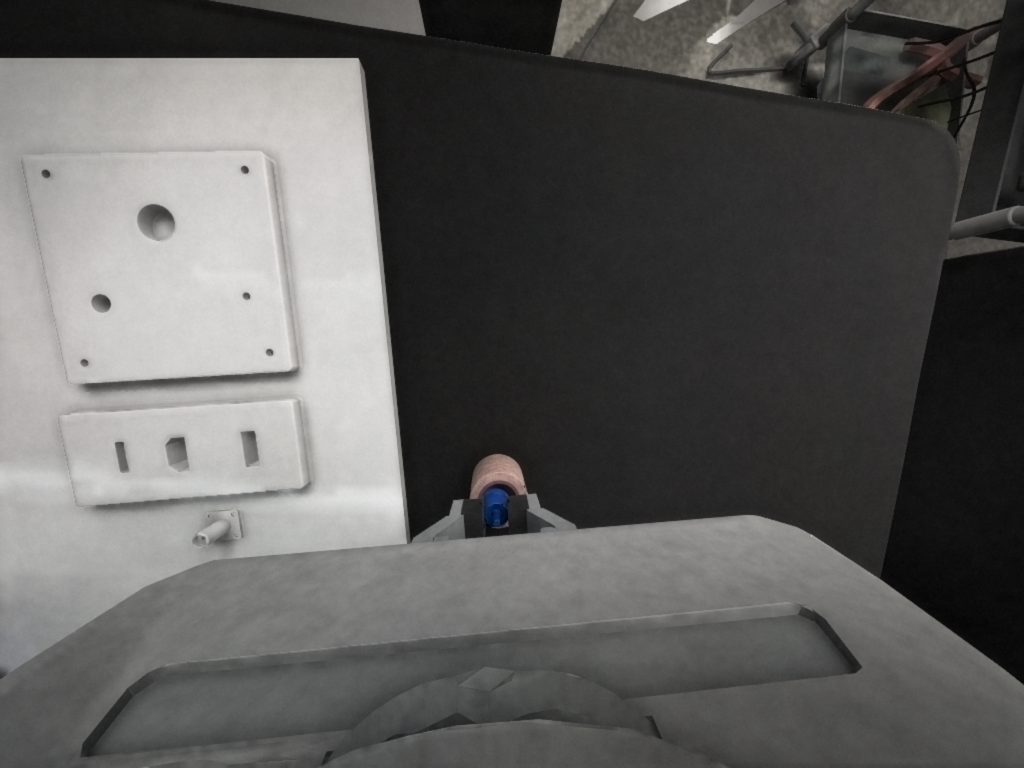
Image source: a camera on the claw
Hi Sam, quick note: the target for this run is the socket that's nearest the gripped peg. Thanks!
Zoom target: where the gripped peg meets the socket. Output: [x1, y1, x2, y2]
[450, 450, 550, 550]
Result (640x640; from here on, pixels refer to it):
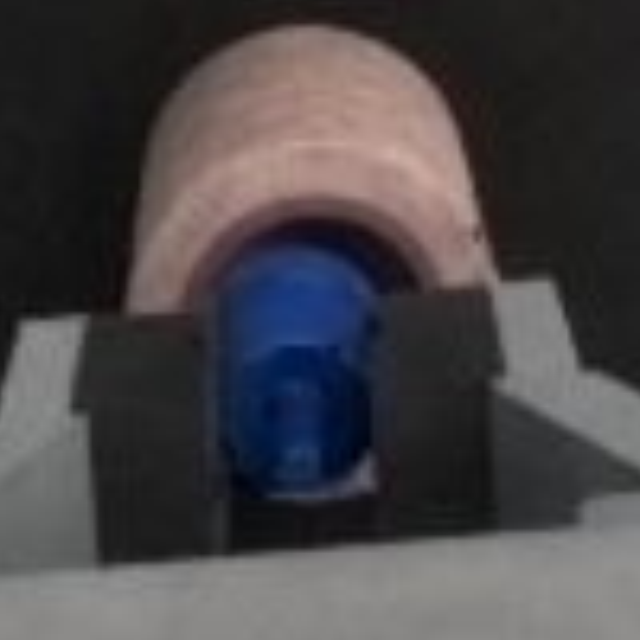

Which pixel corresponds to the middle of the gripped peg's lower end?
[294, 323]

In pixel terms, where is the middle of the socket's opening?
[313, 325]

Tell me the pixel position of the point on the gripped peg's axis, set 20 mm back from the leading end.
[296, 458]

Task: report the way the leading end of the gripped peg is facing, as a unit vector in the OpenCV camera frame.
[-0.06, -0.13, 0.99]

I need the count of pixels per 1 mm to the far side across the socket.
11.4

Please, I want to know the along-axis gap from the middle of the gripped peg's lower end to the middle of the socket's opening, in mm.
3.6 mm

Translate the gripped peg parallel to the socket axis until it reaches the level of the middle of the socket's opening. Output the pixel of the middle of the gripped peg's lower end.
[293, 302]

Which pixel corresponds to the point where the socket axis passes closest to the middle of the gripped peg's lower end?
[314, 345]

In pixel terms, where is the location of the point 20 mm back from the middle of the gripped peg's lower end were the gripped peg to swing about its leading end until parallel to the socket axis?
[299, 452]

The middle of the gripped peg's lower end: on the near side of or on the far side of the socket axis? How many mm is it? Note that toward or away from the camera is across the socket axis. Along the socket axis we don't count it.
Near side, 2.1 mm

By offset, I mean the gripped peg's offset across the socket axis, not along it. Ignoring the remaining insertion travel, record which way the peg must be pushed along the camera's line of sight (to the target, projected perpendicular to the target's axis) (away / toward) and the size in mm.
Away, 2.1 mm

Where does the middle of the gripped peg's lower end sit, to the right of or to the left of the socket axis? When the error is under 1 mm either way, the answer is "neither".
Left

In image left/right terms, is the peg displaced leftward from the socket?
Yes
